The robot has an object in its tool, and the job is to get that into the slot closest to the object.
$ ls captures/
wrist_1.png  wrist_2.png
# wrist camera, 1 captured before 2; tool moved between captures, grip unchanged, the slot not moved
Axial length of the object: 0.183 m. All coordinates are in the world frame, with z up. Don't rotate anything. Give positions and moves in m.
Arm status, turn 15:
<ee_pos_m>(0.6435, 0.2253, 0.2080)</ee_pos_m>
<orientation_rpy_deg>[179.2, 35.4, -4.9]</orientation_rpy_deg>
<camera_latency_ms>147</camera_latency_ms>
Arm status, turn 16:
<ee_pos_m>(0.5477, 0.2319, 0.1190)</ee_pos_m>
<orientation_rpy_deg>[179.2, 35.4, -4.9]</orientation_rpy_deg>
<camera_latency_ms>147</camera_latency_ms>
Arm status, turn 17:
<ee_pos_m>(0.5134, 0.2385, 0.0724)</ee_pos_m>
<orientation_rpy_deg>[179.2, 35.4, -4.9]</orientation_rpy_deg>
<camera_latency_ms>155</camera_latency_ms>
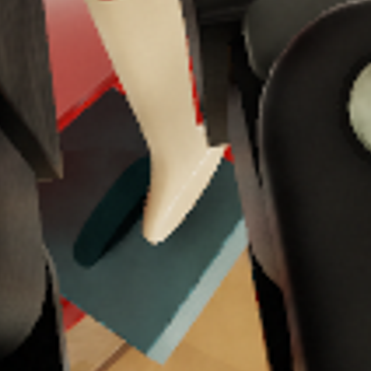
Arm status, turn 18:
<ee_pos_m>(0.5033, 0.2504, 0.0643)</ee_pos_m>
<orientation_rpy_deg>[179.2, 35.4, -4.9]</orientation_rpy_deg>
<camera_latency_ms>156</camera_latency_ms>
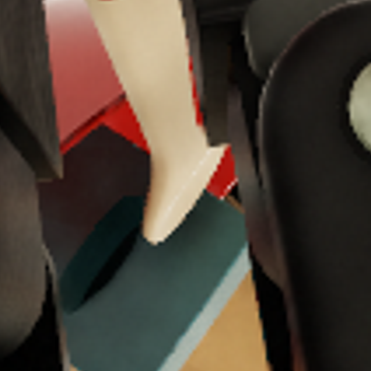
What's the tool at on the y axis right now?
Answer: 0.2504
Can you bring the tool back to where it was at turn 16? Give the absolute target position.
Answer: (0.5477, 0.2319, 0.1190)
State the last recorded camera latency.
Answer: 156 ms
